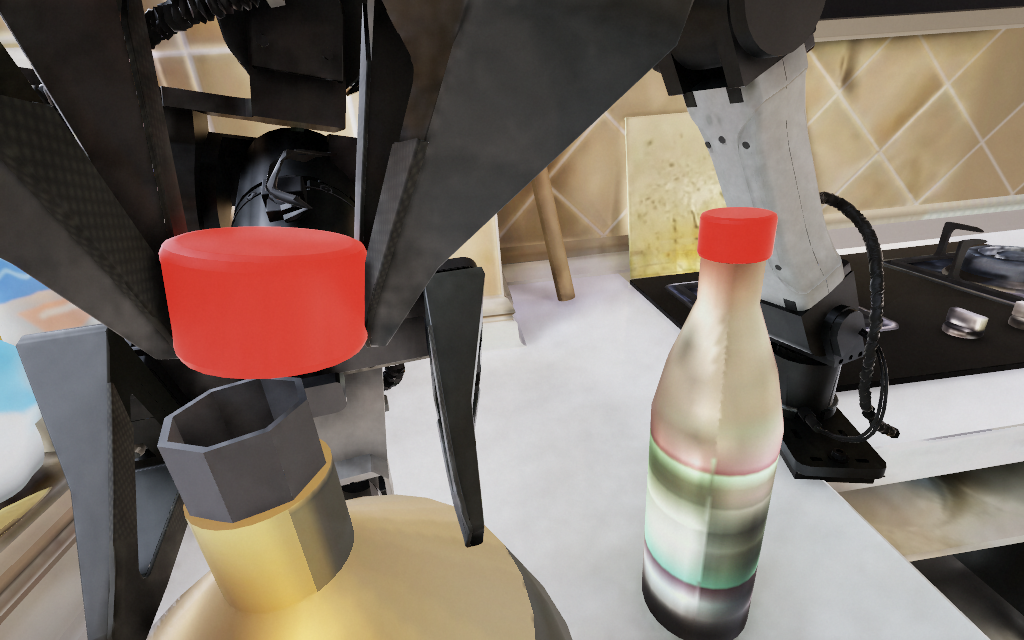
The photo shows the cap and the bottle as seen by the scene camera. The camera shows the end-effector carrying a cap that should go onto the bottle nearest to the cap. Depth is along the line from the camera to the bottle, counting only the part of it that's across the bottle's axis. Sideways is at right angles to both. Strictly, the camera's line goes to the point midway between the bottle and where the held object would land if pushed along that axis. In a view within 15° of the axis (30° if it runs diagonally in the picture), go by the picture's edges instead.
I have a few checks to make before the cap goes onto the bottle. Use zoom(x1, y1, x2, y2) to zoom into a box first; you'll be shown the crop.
zoom(80, 140, 500, 560)
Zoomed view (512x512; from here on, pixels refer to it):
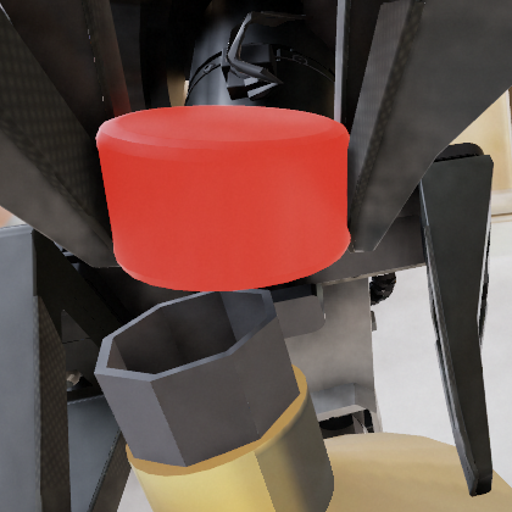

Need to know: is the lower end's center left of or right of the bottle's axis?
Right

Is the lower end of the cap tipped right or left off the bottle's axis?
Left

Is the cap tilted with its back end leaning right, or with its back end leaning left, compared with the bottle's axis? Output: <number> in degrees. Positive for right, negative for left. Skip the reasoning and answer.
10

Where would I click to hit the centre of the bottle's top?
(191, 327)

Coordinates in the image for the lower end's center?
(243, 249)

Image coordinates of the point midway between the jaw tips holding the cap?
(246, 230)

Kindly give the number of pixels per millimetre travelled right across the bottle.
7.4

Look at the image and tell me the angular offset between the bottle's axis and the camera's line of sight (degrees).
64 degrees

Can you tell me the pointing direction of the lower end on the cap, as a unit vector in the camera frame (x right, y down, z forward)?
[-0.09, 0.94, 0.32]

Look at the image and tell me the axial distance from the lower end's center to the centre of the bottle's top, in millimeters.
12 mm

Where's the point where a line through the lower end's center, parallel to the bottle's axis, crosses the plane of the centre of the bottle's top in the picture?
(263, 314)
